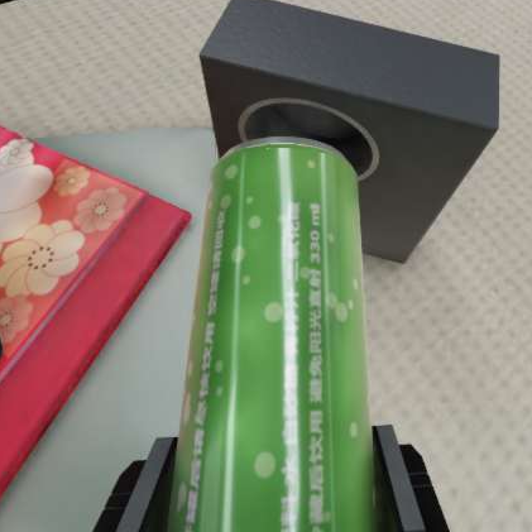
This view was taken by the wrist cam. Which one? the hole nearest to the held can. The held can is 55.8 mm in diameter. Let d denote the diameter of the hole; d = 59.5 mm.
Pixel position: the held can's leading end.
x=285, y=164
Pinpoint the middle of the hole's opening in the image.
x=307, y=146
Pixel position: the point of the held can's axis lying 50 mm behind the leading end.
x=281, y=299
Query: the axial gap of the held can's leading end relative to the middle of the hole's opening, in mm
22 mm
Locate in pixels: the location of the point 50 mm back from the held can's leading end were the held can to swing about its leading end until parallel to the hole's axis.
x=241, y=291
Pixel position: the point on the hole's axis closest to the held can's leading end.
x=294, y=189
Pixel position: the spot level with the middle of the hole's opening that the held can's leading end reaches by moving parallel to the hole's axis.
x=300, y=120
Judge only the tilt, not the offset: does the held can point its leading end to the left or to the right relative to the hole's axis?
Left
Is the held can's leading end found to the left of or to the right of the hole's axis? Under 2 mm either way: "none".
Left
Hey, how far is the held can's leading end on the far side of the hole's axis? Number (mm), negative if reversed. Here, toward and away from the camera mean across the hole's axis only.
-17
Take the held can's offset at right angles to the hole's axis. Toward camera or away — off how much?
17 mm toward the camera.
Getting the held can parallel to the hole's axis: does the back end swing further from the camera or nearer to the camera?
Nearer
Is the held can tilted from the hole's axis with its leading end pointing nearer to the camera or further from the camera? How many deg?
Nearer, 3°
